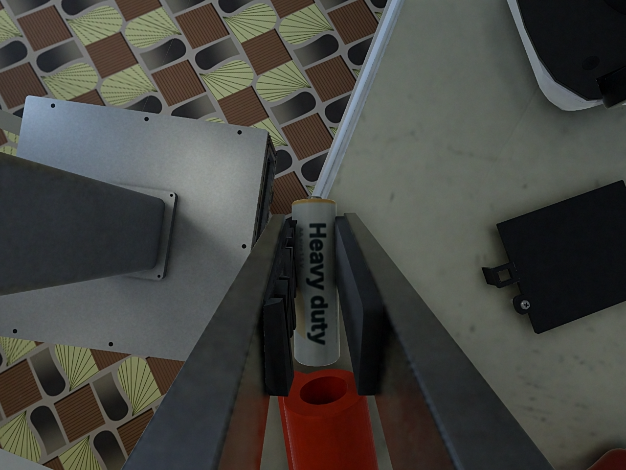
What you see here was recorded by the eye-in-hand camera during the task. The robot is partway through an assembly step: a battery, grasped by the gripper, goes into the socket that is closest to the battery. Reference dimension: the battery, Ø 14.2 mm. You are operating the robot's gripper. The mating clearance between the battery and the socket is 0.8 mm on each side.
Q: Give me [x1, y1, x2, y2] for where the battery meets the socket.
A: [160, 170, 430, 440]
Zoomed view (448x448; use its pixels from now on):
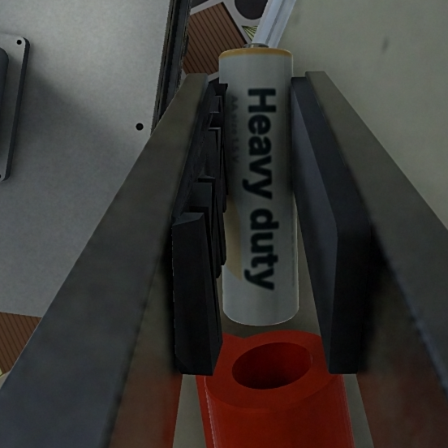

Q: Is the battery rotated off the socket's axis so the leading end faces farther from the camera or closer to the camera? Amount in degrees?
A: 1° closer

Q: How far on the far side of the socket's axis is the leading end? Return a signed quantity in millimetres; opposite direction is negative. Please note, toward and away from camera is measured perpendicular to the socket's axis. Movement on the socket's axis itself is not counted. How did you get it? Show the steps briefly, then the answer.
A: Leading end at [260, 311], socket at [271, 363]
Gap along the axis ≈ 11.3 mm
Pushed straight in, it lands at [270, 371]
Its miss has a component of 7.8 px closer to the camera
Scale that way ≈ 2.93 px/mm
Offset = 7.8 / 2.93 = 2.7 mm
Answer: -2.7

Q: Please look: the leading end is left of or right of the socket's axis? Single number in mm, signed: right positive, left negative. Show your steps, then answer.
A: Leading end at [260, 311], socket at [271, 363]
Gap along the axis ≈ 11.3 mm
Pushed straight in, it lands at [270, 371]
Its miss has a component of 2.6 px left
Scale that way ≈ 5.27 px/mm
Offset = 2.6 / 5.27 = 0.5 mm
Answer: -0.5

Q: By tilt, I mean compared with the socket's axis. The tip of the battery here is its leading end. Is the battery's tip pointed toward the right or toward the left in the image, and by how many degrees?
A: Toward the left, 8°

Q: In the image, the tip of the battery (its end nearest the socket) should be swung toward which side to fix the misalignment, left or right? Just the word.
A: right
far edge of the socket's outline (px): [268, 343]
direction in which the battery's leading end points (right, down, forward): [0.02, 1.00, -0.05]
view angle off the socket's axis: 62°
